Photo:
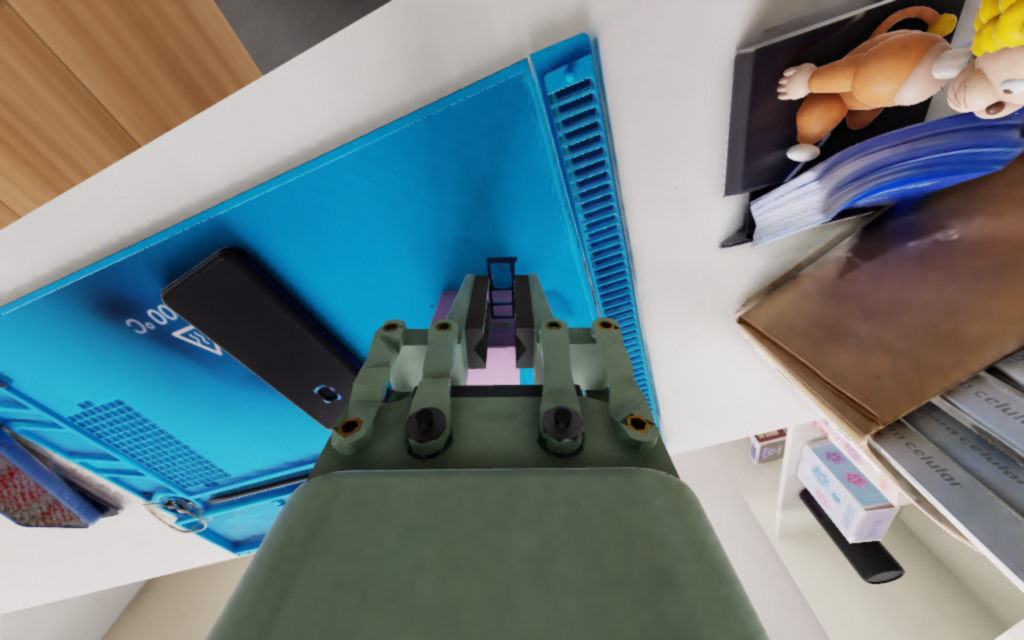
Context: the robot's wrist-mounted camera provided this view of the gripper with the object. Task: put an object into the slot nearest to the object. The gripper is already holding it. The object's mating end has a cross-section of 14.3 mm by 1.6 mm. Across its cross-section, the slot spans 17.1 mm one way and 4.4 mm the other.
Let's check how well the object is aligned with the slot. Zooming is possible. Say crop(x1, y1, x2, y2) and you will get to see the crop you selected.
crop(450, 230, 580, 360)
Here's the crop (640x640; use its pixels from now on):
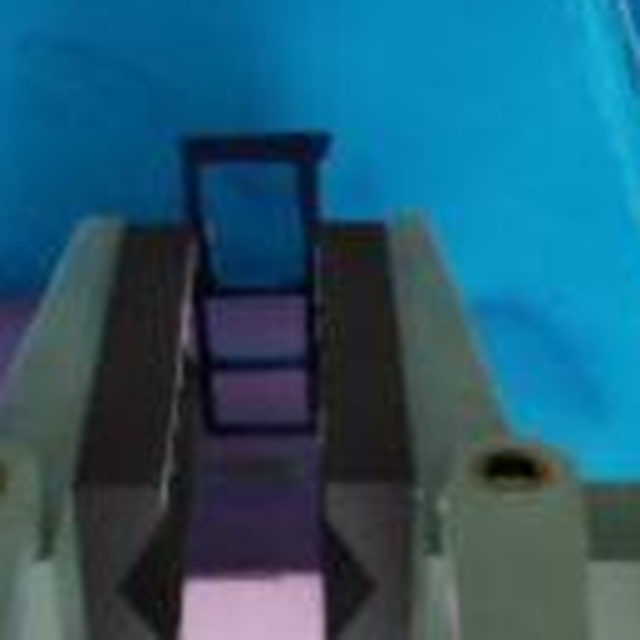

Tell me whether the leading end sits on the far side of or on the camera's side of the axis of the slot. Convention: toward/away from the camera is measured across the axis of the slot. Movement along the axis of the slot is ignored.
camera's side

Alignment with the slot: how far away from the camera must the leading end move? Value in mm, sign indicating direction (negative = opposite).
+2

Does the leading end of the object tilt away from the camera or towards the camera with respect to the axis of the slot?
away

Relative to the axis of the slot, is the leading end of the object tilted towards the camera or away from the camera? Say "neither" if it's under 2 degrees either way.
away

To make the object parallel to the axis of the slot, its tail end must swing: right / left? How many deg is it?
0 degrees
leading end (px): (262, 433)
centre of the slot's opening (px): (222, 468)
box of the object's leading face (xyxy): [203, 427, 322, 438]
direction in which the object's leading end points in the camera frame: [0.04, 0.80, 0.59]
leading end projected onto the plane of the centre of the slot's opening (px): (265, 477)
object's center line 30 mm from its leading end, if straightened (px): (248, 194)
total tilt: 4 degrees
